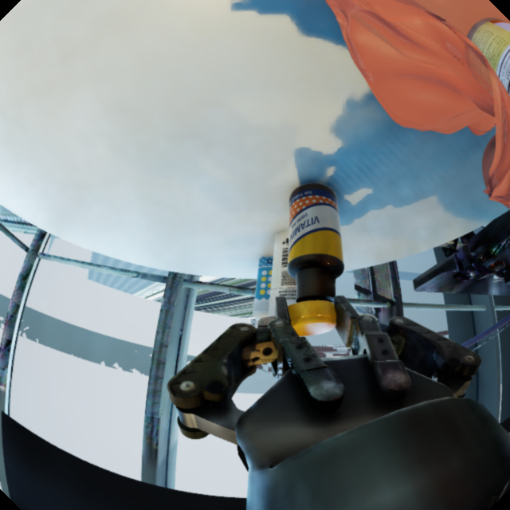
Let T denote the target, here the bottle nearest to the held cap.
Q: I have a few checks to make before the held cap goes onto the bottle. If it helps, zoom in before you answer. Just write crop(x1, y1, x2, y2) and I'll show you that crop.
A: crop(270, 260, 370, 360)
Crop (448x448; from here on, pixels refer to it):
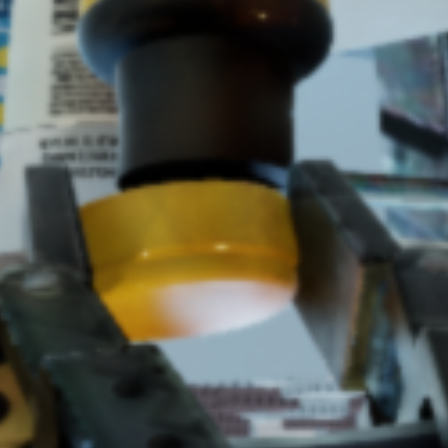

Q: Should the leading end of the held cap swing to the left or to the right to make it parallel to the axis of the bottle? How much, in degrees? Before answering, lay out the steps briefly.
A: Leading end at [171, 226]
10 mm back along its center line: [177, 283]
If it were straight, that would be at [169, 285]
The difference has a component of 8.2 px to the right
At about 6.16 px/mm, that's 8.2 / 6.16 = 1.3 mm
Its rear end leans asin(1.3 / 10) = 7° that way, so its leading end points to the left
Answer: right, 7°

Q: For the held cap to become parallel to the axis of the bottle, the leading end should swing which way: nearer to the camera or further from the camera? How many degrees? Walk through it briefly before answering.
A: If it were straight, the held cap would be seen about 76° from end-on
It's seen about 71° from end-on
Its rear end leans 76 - 71 = 5° nearer to the camera, so its leading end points further from the camera
Answer: nearer, 5°

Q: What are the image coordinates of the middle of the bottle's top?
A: [205, 185]

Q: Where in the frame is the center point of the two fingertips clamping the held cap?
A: [175, 218]

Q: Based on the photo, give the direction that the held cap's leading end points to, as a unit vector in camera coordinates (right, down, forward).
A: [-0.01, -0.84, 0.54]

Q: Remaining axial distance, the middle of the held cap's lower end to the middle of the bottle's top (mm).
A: 9.6 mm

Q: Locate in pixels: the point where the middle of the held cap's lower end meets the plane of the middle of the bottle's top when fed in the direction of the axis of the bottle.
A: [172, 171]
